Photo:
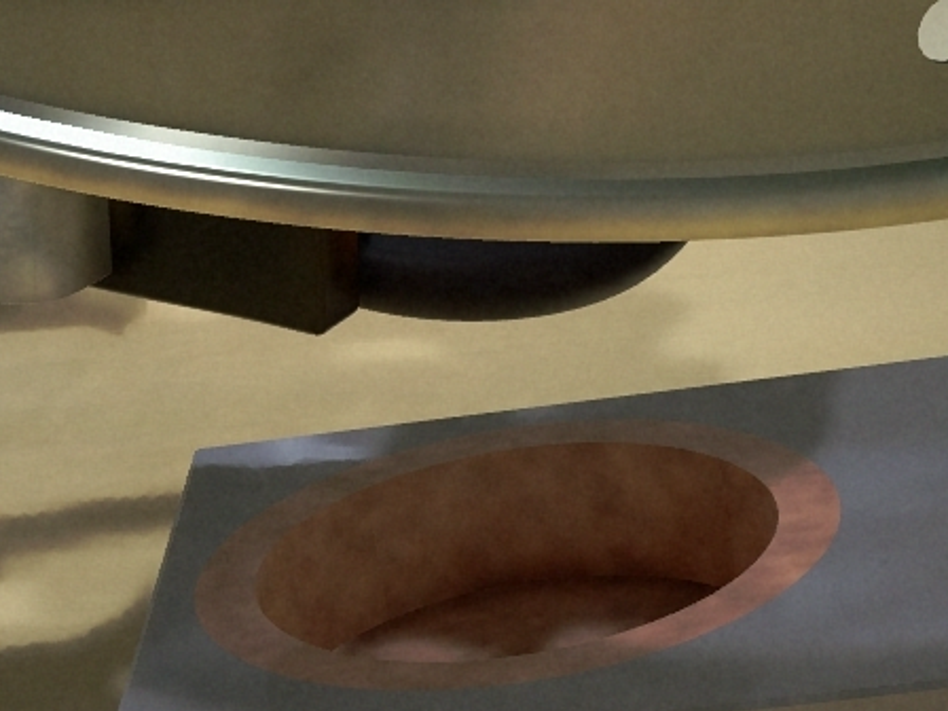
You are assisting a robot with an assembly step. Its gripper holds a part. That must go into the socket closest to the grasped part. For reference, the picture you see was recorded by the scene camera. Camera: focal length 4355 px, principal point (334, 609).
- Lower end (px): (450, 228)
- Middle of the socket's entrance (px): (514, 546)
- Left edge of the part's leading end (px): (226, 226)
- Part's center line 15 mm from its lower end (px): (457, 100)
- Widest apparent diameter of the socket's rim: 528 px
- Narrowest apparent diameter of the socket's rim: 205 px
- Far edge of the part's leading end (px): (441, 133)
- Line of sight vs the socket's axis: 67°
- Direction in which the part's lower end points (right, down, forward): [-0.04, 0.85, 0.52]
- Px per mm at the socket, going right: 9.1
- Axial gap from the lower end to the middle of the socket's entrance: 37 mm
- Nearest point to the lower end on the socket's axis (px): (464, 233)
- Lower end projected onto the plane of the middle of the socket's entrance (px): (501, 541)

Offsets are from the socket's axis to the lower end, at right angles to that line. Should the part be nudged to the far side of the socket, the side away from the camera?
No

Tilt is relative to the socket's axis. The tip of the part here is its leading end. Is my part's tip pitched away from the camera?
Yes.

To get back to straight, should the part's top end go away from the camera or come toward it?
Away

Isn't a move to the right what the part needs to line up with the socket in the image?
Yes

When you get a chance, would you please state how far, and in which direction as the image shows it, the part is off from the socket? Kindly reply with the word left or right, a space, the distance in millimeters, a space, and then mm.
left 1 mm

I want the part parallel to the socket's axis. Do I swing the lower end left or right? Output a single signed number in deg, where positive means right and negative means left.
11

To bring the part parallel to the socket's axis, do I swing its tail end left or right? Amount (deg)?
Left, 11°
